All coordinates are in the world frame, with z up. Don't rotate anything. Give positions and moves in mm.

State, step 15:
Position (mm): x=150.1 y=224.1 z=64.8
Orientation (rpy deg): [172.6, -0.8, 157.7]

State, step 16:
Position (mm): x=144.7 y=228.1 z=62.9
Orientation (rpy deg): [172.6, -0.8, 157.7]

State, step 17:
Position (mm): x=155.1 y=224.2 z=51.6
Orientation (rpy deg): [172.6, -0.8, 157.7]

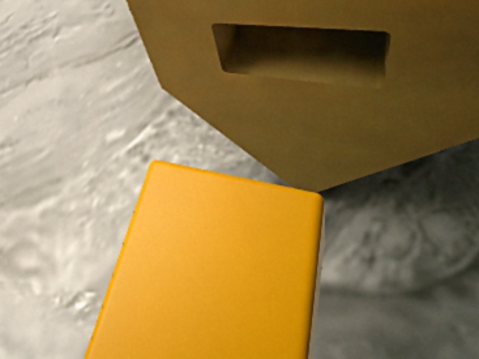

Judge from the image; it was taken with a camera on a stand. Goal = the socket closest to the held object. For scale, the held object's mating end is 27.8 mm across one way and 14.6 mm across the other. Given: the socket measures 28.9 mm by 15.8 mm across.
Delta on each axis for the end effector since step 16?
x=10.4 y=-3.9 z=-11.3
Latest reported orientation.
[172.6, -0.8, 157.7]
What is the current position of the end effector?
x=155.1 y=224.2 z=51.6
